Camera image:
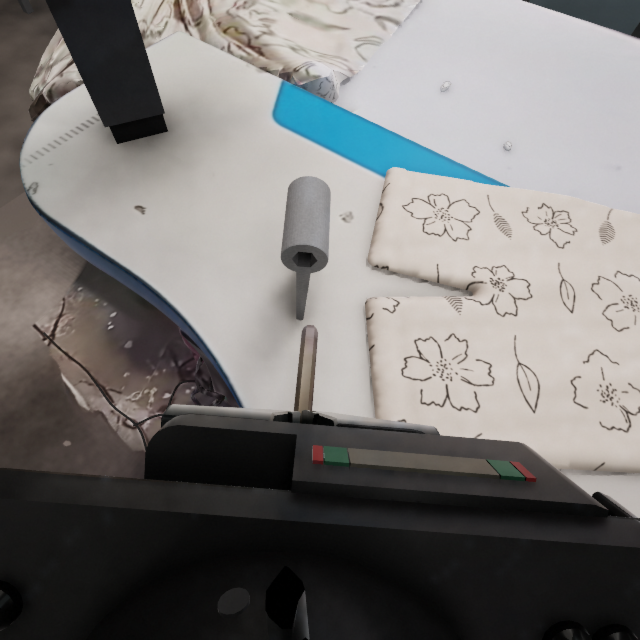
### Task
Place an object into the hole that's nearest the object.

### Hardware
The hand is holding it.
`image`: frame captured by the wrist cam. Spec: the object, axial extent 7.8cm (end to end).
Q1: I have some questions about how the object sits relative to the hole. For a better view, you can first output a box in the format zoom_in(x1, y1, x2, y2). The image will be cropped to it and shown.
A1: zoom_in(200, 240, 420, 460)
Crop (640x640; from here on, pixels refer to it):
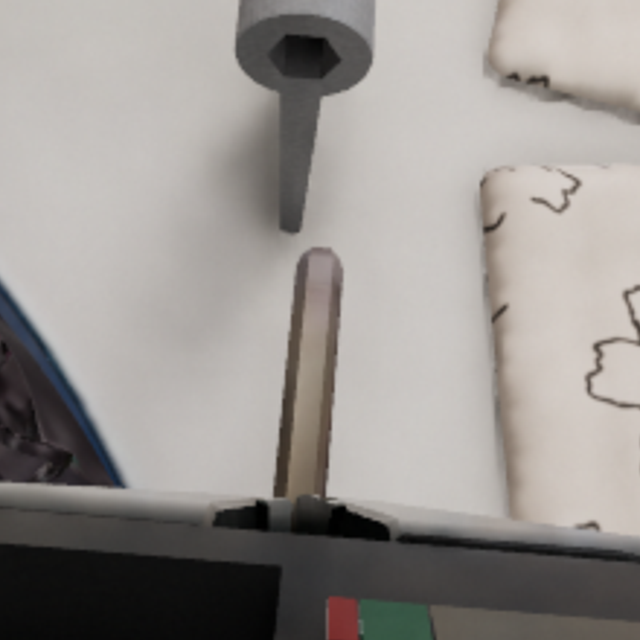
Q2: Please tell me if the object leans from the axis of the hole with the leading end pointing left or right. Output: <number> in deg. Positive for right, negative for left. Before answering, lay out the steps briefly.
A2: Leading end at (321, 255)
30 mm back along its center line: (303, 459)
If it were straight, that would be at (309, 460)
The difference has a component of 6.2 px left
At about 7.71 px/mm, that's 6.2 / 7.71 = 0.8 mm
Its rear end leans asin(0.8 / 30) = 2° that way, so its leading end points right
So: 2
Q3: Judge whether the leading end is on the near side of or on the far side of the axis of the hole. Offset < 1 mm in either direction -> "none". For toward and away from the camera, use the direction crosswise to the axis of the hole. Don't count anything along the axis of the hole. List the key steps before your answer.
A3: Leading end at (321, 255), hole at (303, 57)
Gap along the axis ≈ 32.7 mm
Pushed straight in, it lands at (331, 68)
Its miss has a component of 9.1 px to the far side
Scale that way ≈ 3.88 px/mm
Offset = 9.1 / 3.88 = 2.3 mm
So: Far side
